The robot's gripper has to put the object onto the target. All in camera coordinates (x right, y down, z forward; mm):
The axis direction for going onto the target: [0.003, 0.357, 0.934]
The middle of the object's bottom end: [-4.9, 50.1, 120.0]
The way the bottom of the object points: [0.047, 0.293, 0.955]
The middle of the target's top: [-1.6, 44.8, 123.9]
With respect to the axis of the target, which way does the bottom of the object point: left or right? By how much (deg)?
Right, 3°
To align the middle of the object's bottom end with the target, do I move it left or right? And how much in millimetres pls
Right, 3 mm
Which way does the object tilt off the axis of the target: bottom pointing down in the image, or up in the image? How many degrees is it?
Up, 4°
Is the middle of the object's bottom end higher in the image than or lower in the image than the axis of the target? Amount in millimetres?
Lower, 6 mm
